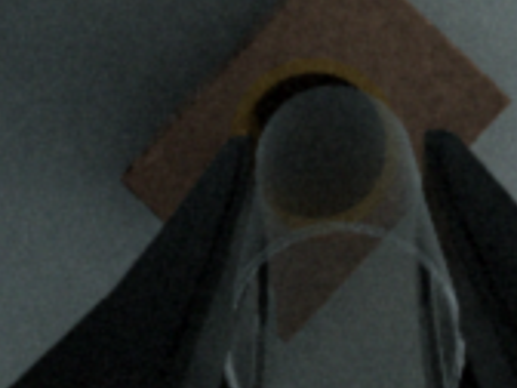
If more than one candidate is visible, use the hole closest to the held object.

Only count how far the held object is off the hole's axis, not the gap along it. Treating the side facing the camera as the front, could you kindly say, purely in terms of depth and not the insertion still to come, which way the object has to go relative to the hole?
Toward the back
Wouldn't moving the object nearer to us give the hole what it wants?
No
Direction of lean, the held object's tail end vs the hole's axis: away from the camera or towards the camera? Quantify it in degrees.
4° away
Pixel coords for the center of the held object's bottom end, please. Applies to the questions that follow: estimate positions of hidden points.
[334, 163]
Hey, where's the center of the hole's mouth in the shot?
[314, 145]
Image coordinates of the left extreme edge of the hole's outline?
[242, 146]
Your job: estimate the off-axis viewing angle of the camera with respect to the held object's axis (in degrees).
23
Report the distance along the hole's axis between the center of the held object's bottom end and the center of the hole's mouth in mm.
12.9 mm
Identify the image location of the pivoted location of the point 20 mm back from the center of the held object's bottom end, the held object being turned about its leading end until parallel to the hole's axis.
[338, 221]
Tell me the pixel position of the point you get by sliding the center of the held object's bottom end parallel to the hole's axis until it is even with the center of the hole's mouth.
[332, 135]
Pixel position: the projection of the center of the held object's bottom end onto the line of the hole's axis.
[313, 173]
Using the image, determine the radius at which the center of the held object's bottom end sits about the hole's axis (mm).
3.5
